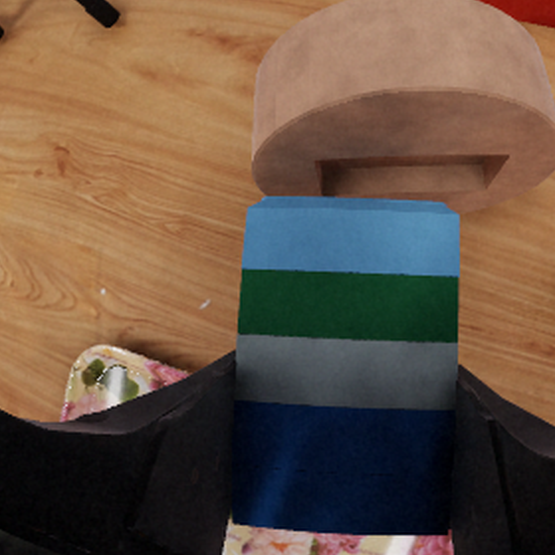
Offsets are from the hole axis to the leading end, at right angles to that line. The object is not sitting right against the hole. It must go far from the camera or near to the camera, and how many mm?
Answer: Far from the camera, by 7.5 mm.

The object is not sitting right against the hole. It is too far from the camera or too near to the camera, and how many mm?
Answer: Too near to the camera, by 7.5 mm.

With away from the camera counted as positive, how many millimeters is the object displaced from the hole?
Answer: -7.5 mm

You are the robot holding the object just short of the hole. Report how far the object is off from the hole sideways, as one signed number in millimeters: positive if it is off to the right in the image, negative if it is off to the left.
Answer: -20.1 mm

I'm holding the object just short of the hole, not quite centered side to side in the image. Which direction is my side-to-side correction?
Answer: Rightward.

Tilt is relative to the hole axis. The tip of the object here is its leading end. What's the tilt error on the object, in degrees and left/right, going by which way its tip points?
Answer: 5° right

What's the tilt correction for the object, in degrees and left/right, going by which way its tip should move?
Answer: 5° left
